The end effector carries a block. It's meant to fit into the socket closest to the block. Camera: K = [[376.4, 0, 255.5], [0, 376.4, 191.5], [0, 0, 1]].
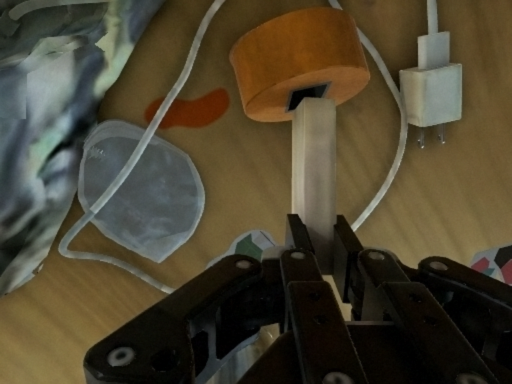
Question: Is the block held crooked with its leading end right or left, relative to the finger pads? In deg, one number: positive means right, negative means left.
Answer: 0.1
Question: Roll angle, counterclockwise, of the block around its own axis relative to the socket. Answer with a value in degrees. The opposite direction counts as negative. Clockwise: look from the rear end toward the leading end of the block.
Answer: -6.6
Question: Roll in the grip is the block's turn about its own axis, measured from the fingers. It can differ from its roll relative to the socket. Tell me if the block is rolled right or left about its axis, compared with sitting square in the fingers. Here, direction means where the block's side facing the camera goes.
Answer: Right
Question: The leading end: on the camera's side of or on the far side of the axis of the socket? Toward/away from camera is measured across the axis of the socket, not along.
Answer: Camera's side
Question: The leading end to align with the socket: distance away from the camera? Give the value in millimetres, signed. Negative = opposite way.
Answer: 5
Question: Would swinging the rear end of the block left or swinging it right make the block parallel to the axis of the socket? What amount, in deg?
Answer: Right, 14.1°
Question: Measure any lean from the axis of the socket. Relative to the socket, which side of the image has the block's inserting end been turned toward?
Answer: Right
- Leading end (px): (312, 105)
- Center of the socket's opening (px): (306, 98)
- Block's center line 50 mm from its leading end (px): (312, 215)
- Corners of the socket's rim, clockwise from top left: (293, 91), (327, 83), (318, 104), (287, 111)
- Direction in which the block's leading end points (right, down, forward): [0.01, -1.00, 0.08]
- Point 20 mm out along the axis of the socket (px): (316, 138)
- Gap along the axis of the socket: 6 mm
